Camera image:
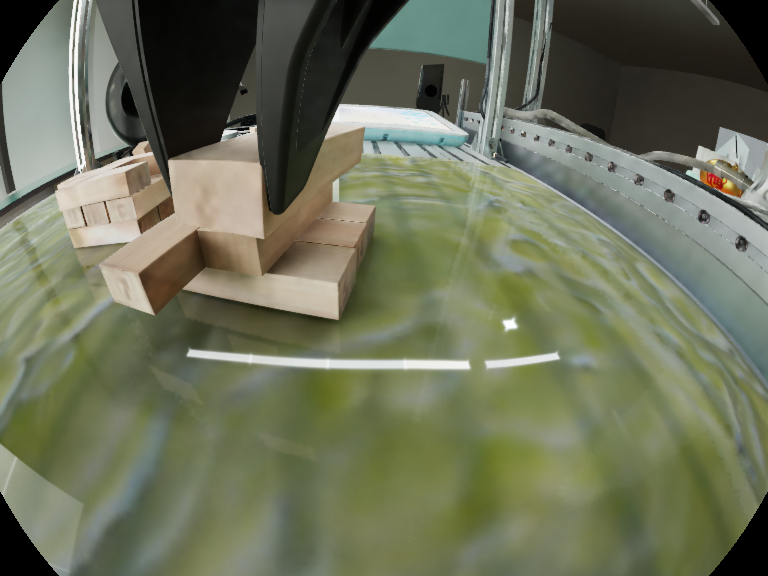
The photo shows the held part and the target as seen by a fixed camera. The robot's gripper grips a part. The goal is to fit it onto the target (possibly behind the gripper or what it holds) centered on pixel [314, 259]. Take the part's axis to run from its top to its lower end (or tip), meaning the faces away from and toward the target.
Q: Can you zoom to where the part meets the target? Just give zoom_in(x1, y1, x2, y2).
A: zoom_in(140, 110, 410, 380)
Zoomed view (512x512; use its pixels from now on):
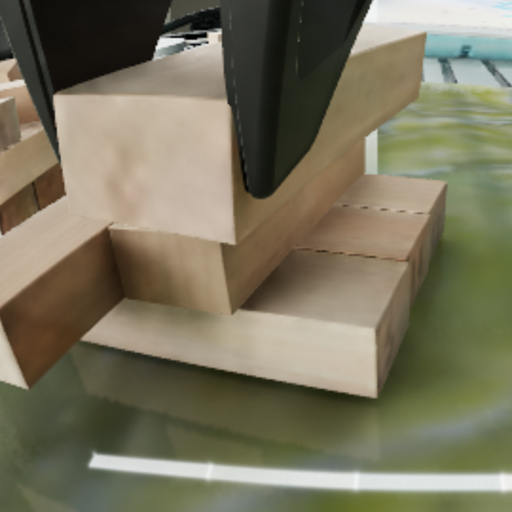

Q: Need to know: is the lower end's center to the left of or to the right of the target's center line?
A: left

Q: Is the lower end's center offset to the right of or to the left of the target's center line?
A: left

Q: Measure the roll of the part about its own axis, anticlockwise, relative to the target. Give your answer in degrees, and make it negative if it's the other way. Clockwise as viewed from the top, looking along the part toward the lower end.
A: -1

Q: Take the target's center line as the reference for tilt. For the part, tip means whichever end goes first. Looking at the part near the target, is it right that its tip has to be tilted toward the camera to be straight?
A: Yes

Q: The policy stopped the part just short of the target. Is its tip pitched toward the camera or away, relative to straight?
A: Its tip is pitched away from the camera.

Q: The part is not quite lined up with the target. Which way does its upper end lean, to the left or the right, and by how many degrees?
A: To the right, 4°

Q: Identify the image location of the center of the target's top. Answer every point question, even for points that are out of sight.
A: (330, 283)

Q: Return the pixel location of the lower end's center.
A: (289, 133)

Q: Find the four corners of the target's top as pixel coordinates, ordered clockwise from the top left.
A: (294, 247), (413, 261), (376, 331), (237, 309)

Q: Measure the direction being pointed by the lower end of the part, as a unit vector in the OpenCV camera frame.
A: [-0.14, 0.80, 0.58]

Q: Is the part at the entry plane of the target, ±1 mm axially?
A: no

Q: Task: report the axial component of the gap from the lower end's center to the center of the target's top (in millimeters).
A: 28 mm

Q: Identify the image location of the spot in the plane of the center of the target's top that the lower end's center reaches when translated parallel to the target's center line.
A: (300, 285)

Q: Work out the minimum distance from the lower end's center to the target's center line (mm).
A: 5 mm
